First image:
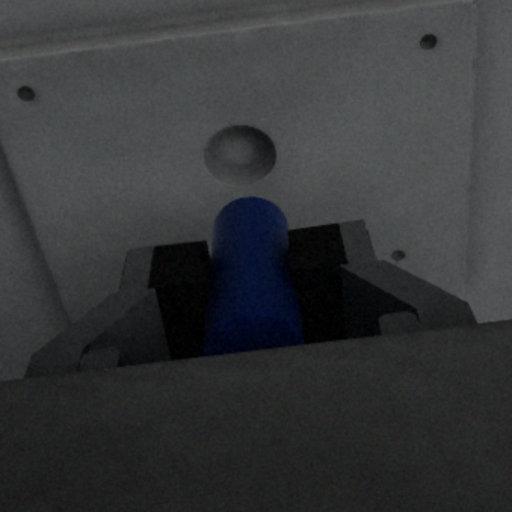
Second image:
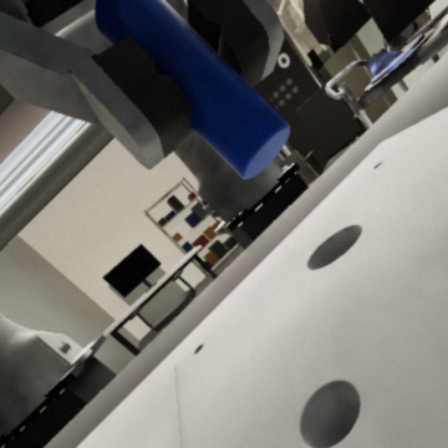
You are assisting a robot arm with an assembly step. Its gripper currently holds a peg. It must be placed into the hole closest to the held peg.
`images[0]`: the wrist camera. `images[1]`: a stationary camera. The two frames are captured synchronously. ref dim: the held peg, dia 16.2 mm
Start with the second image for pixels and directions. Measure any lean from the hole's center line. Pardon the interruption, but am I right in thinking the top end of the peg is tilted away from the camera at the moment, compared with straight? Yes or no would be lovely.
Yes
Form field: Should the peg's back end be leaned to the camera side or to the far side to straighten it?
The back end should be leaned 13° to the camera side.
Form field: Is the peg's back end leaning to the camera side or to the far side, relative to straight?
The back end leans 13° to the far side.
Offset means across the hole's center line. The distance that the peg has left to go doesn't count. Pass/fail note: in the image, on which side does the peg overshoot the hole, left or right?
Right
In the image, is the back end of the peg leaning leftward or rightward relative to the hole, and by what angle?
Leftward, 6°
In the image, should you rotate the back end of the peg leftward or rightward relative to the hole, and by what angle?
Rightward, 6°
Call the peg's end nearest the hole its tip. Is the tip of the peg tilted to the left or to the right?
The tip is tilted to the right.
